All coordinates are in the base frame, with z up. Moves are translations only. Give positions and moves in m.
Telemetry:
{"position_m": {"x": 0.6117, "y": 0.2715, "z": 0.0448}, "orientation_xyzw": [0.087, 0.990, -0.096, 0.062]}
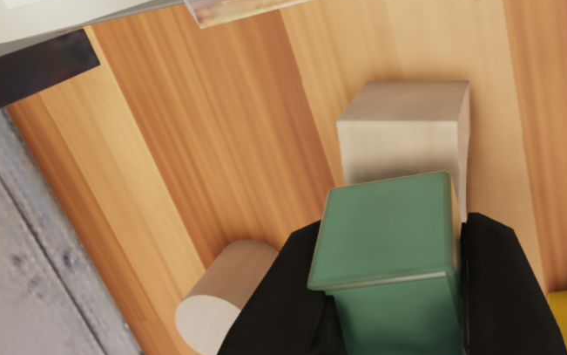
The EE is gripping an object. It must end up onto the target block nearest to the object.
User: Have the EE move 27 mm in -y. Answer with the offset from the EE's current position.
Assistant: {"x": 0.0000, "y": -0.0270, "z": 0.0000}

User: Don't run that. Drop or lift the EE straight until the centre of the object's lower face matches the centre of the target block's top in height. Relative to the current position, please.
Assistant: {"x": 0.0000, "y": 0.0000, "z": -0.0084}
